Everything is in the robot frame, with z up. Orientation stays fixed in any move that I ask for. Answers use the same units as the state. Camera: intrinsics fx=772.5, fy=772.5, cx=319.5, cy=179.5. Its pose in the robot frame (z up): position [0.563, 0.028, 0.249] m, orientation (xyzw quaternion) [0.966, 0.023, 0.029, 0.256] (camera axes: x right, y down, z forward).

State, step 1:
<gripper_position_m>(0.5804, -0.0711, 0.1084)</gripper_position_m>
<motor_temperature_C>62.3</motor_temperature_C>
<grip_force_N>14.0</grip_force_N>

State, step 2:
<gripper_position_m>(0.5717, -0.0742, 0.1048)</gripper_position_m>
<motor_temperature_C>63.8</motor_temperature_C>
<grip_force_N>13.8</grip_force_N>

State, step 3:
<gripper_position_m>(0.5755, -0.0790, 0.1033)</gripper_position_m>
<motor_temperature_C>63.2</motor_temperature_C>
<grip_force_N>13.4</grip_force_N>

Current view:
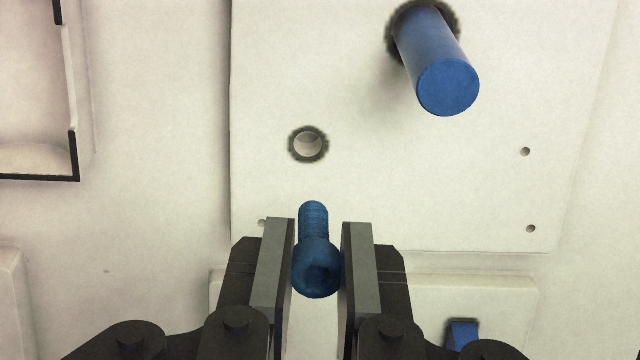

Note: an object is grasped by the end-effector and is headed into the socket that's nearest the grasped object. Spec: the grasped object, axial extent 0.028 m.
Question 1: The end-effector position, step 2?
(0.5717, -0.0742, 0.1048)

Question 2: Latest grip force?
13.4 N

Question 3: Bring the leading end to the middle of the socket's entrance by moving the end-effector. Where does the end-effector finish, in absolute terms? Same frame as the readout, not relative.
(0.5756, -0.0819, 0.0589)

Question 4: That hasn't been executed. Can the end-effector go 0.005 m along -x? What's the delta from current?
(-0.0050, 0.0000, 0.0000)
